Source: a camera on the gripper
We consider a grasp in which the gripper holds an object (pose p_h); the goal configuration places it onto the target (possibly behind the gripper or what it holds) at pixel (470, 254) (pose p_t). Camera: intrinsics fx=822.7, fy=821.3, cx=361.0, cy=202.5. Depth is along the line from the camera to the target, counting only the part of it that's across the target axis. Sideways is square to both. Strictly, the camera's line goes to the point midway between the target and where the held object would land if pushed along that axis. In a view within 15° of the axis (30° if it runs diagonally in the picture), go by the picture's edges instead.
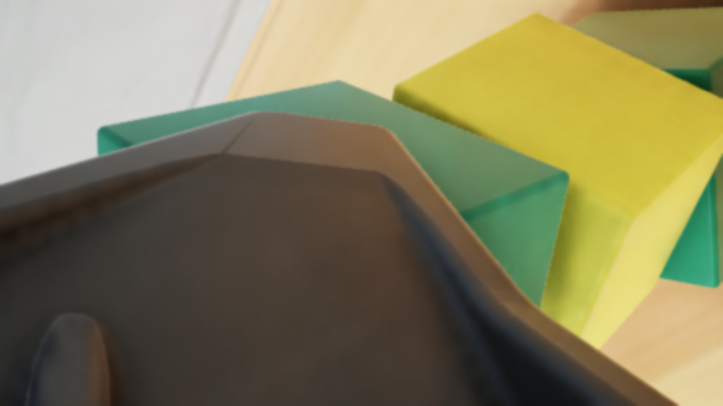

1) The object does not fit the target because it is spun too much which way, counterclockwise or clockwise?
counterclockwise
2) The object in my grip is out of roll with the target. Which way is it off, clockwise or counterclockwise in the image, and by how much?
Counterclockwise, by 11.1°.
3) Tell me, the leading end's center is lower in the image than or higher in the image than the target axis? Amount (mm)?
higher, 3 mm
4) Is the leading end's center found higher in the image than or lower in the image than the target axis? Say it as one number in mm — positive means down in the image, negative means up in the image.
-3
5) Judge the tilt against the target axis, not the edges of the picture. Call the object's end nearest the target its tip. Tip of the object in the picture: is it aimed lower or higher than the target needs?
lower
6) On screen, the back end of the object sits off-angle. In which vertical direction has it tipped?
Up
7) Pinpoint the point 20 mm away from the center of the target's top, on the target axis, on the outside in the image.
(349, 351)
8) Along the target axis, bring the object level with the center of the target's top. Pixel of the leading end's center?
(453, 226)
